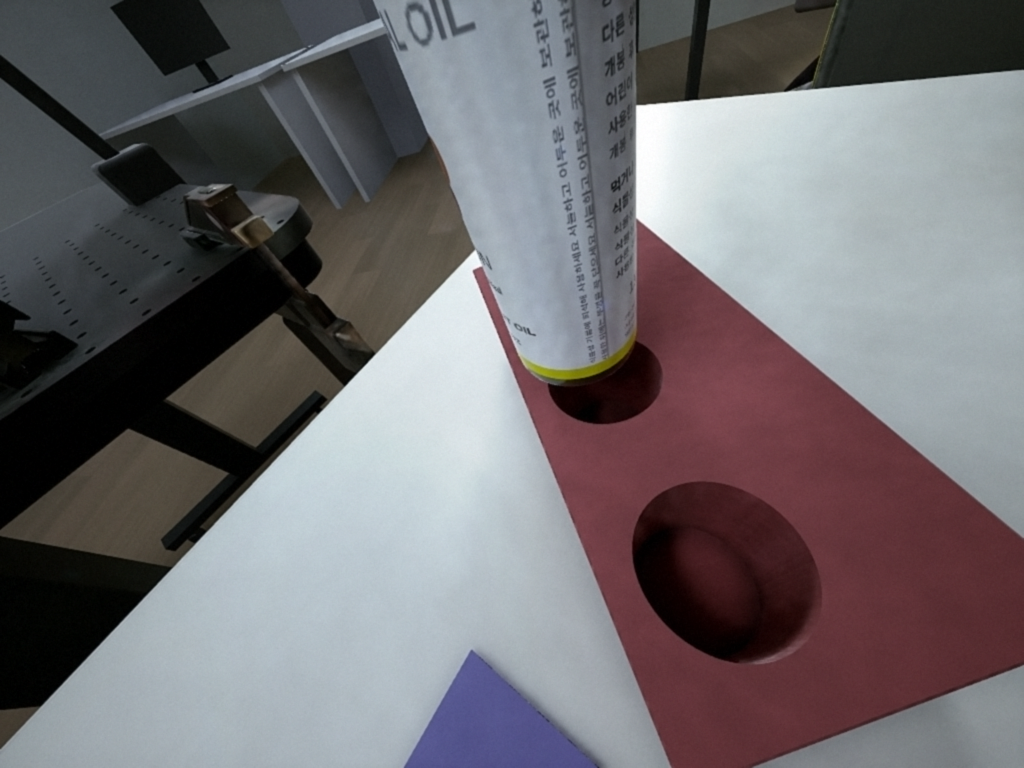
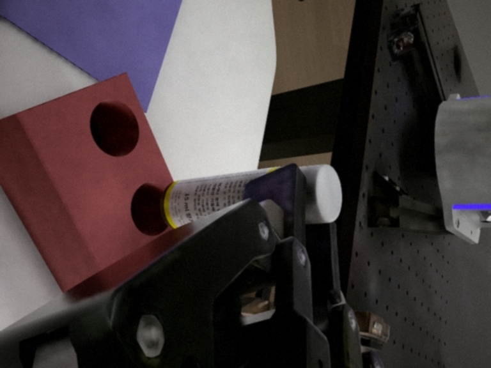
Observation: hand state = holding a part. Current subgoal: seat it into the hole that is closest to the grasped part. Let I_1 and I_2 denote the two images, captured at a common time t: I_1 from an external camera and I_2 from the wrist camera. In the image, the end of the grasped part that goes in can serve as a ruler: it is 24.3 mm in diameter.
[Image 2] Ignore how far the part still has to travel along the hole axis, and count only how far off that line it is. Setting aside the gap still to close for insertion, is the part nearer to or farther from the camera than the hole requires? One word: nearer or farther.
farther
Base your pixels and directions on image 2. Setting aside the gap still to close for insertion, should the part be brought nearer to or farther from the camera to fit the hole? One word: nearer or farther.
nearer
